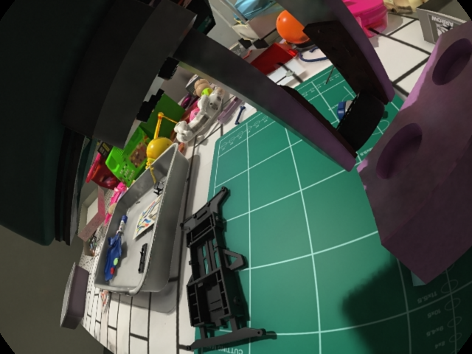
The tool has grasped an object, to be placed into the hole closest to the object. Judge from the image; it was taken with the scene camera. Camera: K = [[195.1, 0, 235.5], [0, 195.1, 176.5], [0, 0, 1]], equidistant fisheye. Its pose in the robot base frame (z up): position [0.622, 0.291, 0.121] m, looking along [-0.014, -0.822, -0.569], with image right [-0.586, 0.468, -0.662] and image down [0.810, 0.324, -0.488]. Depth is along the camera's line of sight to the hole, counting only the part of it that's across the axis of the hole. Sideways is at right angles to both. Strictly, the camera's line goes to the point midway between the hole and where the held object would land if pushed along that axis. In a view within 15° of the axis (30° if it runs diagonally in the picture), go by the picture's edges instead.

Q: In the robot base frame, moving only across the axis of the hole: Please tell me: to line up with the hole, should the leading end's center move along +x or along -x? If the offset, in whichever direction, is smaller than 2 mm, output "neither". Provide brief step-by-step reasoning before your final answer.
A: Move toward the bottom of the picture ≈ -1.6 mm, along [0.81, -0.43, -0.40]
Move to the far side ≈ -6.8 mm, along [-0.59, -0.60, -0.55]
x: -1.6 × 0.81 + -6.8 × -0.59 = 2.7 mm
=> +x
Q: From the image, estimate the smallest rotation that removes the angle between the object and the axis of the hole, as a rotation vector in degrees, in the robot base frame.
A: [-7, 1, 1]
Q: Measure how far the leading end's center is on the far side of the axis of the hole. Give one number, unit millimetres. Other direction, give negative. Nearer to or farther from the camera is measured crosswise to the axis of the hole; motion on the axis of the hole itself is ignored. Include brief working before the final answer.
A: Leading end at (369, 129), hole at (397, 150)
Gap along the axis ≈ 12.6 mm
Pushed straight in, it lands at (390, 148)
Its miss has a component of 6.9 px to the far side
Scale that way ≈ 1.02 px/mm
Offset = 6.9 / 1.02 = 6.8 mm
=> +6.8
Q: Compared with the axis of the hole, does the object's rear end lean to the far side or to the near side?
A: Far side
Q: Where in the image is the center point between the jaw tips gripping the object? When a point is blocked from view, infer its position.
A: (358, 123)
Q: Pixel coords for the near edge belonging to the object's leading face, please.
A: (373, 133)
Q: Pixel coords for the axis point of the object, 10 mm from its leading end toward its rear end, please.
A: (349, 114)
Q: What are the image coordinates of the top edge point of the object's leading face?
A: (384, 104)
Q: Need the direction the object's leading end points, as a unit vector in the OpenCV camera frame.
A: [0.77, 0.59, -0.25]
